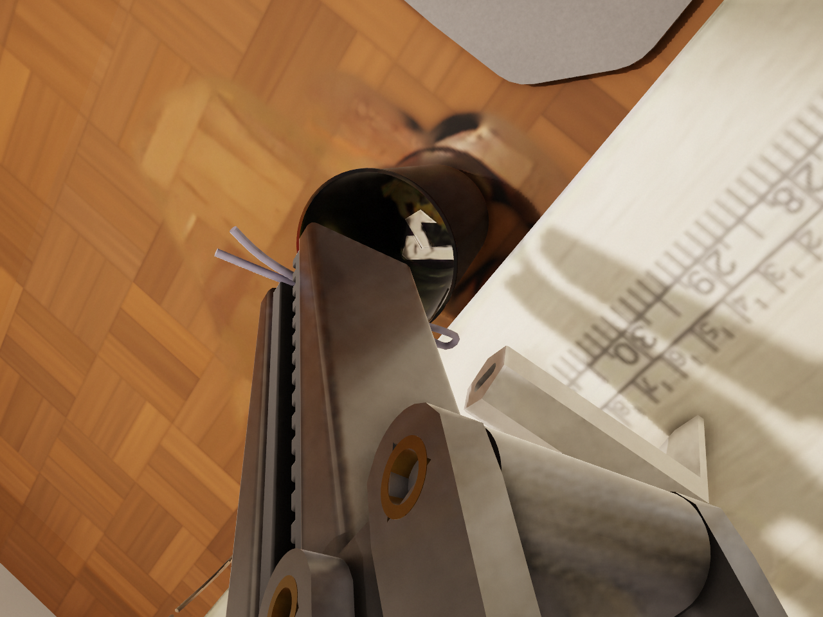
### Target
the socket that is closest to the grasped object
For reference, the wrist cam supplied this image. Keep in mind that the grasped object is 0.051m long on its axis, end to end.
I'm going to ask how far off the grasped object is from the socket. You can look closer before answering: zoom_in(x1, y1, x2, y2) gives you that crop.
zoom_in(420, 310, 540, 430)
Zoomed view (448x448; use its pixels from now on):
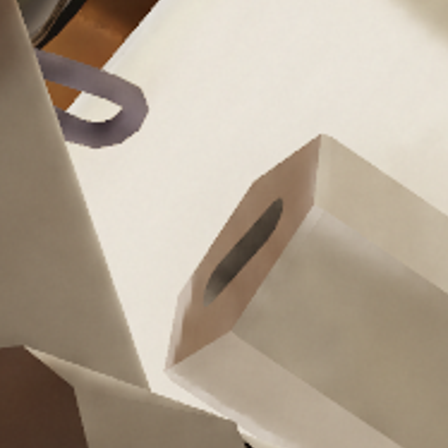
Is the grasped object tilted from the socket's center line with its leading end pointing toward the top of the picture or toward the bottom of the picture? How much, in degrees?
up, 11°
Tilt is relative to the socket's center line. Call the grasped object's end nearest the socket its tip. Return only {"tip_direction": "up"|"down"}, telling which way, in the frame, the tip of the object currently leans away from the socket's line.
{"tip_direction": "up"}
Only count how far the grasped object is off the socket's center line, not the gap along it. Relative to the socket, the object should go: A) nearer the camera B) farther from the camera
A
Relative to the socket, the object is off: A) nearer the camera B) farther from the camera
B
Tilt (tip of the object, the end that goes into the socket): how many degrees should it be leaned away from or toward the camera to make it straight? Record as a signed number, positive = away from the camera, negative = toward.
-18°
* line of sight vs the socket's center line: 75°
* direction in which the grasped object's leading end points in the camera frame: [0.85, 0.35, 0.40]
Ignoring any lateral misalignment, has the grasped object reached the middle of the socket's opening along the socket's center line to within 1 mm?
no
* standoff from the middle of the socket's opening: 8.5 mm
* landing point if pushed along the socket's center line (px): (264, 211)
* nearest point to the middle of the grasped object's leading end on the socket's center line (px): (116, 166)
